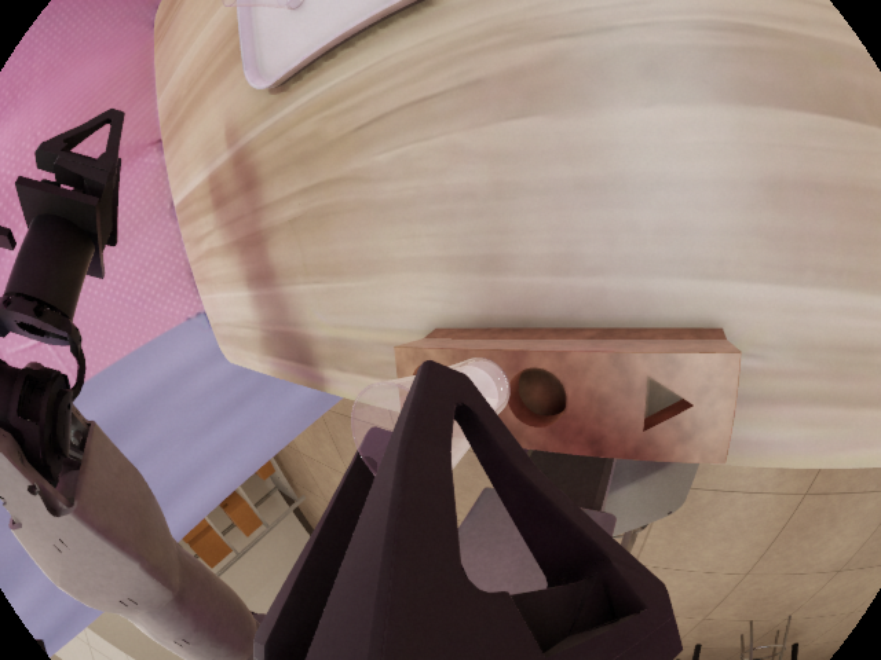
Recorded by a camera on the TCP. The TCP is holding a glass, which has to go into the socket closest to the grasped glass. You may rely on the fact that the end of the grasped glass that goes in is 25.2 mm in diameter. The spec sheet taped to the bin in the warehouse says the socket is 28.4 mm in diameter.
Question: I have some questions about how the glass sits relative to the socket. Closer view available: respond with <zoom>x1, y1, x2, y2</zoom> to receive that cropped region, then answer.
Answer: <zoom>410, 280, 620, 490</zoom>
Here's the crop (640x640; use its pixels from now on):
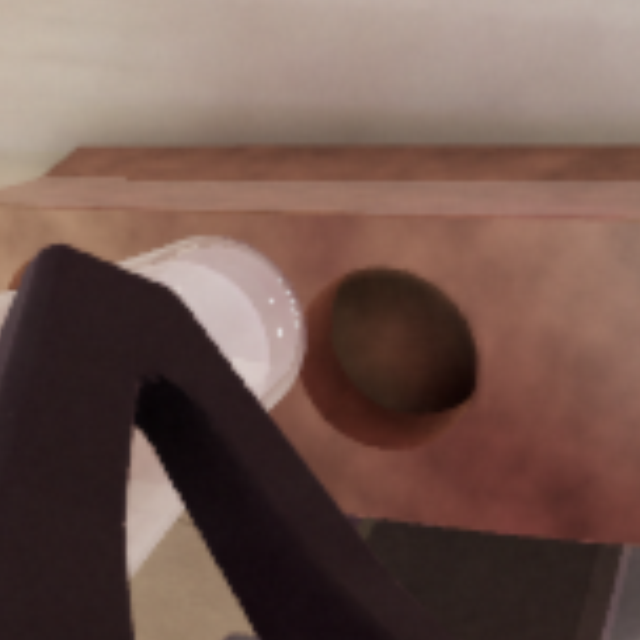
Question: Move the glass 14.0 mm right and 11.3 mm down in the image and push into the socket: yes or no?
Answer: Yes. It's already straight, so go ahead.
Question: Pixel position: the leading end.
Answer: [222, 324]
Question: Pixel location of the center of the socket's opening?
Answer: [384, 360]
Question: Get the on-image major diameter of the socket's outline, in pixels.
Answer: 190 px
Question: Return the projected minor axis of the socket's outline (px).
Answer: 173 px
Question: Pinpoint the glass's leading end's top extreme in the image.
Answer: [225, 233]
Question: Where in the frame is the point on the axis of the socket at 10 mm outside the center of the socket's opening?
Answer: [362, 383]
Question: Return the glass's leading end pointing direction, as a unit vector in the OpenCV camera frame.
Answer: [0.52, -0.14, 0.84]
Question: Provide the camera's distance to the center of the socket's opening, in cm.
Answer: 16.1 cm
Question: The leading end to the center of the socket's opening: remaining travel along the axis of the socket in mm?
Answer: 26.7 mm
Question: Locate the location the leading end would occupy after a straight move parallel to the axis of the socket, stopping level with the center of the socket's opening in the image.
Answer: [301, 274]
